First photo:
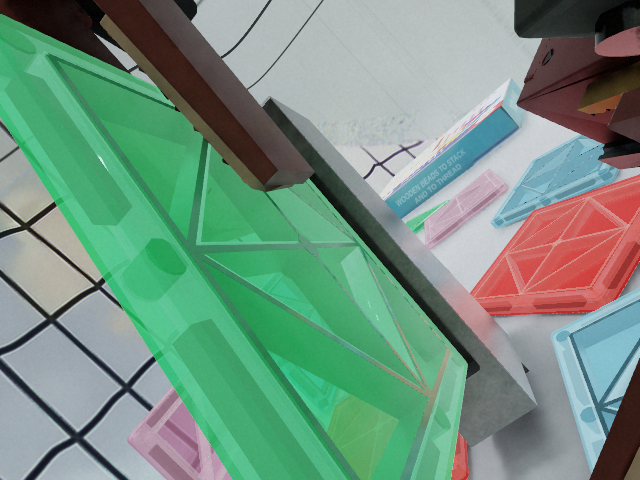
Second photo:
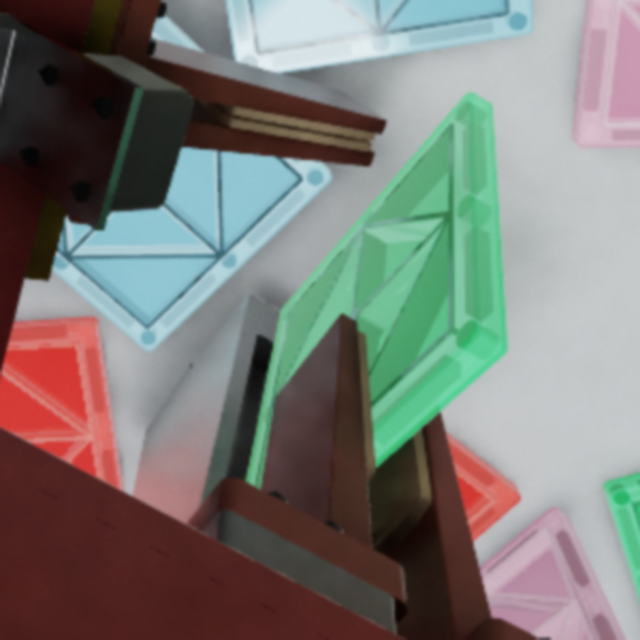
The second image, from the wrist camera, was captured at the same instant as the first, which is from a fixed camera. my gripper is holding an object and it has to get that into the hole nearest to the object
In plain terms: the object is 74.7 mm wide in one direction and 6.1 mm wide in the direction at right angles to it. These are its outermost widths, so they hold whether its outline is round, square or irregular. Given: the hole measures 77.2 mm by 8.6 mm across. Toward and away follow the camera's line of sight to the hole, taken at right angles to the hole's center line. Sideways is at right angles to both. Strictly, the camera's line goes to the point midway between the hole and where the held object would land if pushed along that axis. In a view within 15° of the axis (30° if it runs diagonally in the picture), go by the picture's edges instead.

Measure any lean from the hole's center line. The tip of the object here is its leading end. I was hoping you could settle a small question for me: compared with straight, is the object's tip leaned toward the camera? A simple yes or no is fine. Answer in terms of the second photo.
No
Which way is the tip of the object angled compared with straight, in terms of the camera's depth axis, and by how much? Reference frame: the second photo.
Away from the camera, 4°
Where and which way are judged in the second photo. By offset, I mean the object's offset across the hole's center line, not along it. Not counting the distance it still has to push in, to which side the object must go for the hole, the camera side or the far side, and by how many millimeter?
To the far side, 5 mm.
